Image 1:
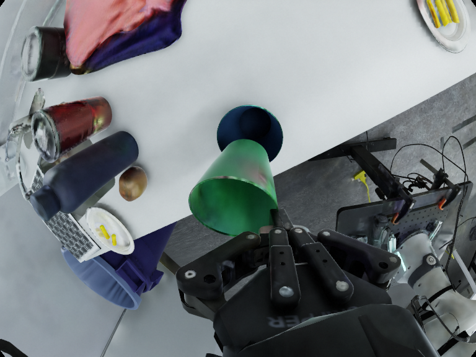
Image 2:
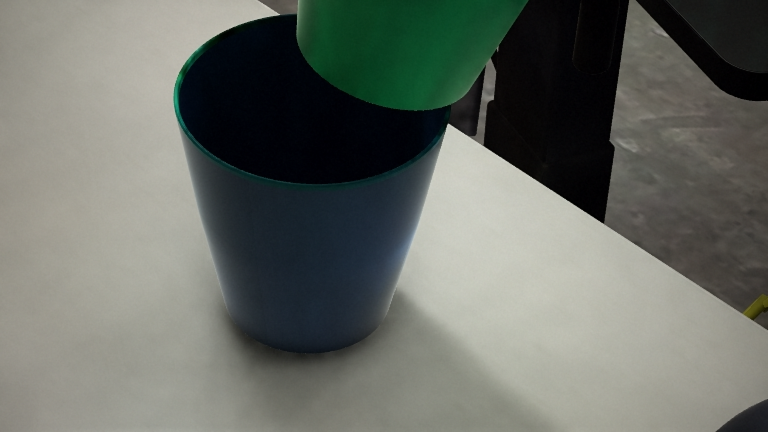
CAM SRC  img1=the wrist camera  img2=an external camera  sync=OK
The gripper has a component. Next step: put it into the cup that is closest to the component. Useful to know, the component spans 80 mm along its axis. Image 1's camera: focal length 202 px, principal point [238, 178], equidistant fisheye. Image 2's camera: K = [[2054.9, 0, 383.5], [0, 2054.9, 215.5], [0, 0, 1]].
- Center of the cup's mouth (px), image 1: [249, 138]
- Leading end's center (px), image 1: [245, 158]
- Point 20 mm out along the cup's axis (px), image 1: [247, 143]
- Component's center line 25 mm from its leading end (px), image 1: [242, 172]
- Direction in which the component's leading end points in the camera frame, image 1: [0.16, -0.65, 0.74]
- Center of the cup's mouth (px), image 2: [312, 95]
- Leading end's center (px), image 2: [386, 52]
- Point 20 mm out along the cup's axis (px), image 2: [314, 39]
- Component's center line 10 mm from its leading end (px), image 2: [395, 23]
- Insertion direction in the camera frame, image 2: [-0.05, 0.74, 0.67]
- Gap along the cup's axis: 15 mm
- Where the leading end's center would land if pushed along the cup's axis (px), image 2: [383, 93]
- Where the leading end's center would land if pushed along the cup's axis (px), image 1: [247, 153]

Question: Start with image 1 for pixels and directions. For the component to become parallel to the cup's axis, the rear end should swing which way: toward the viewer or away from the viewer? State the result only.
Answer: Toward

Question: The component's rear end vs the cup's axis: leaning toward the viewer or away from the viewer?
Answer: Away

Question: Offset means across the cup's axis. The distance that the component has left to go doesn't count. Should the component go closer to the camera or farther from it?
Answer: Closer

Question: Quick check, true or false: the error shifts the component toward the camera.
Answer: False
